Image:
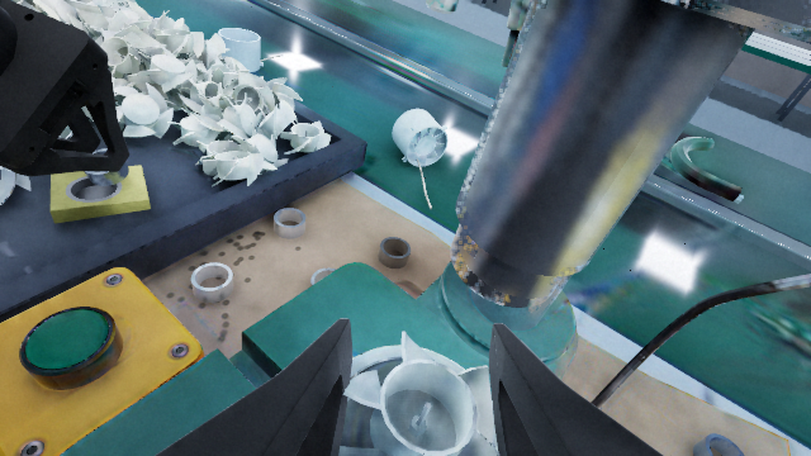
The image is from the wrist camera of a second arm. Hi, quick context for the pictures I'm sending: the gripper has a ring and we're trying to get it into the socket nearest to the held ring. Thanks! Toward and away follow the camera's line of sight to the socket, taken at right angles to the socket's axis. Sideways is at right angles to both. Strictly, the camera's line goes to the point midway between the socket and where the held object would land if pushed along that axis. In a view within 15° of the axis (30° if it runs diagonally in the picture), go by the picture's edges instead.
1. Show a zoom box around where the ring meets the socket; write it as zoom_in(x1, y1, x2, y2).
zoom_in(20, 110, 170, 260)
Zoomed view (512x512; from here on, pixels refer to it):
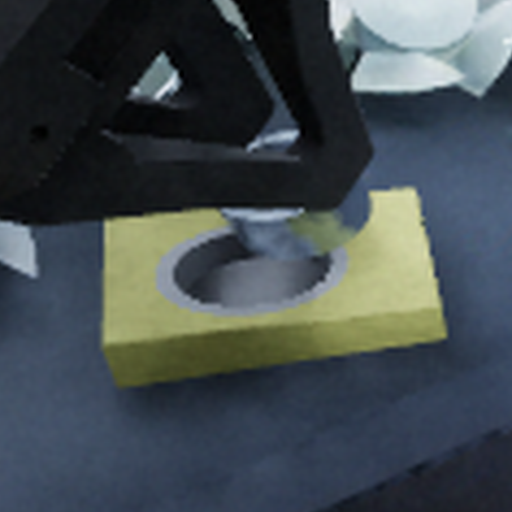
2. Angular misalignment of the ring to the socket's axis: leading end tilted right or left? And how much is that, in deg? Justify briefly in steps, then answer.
Leading end at [305, 215]
10 mm back along its center line: [282, 179]
If it were straight, that would be at [293, 172]
The difference has a component of 12.9 px left
At about 6.3 px/mm, that's 12.9 / 6.3 = 2.0 mm
Its top leans asin(2.0 / 10) = 12° that way, so its leading end points right
So: right, 12°
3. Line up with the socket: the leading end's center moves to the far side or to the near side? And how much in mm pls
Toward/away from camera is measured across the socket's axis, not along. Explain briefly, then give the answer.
Leading end at [305, 215], socket at [254, 267]
Gap along the axis ≈ 6.1 mm
Pushed straight in, it lands at [311, 240]
Its miss has a component of 18.5 px to the far side
Scale that way ≈ 2.97 px/mm
Offset = 18.5 / 2.97 = 6.2 mm
So: near side, 6.2 mm
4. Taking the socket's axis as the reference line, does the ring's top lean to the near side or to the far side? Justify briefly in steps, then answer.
Leading end at [305, 215]
10 mm back along its center line: [282, 179]
If it were straight, that would be at [293, 172]
The difference has a component of 4.3 px to the near side
At about 2.89 px/mm, that's 4.3 / 2.89 = 1.5 mm
Its top leans asin(1.5 / 10) = 9° that way, so its leading end points to the far side
So: near side
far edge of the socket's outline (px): [245, 230]
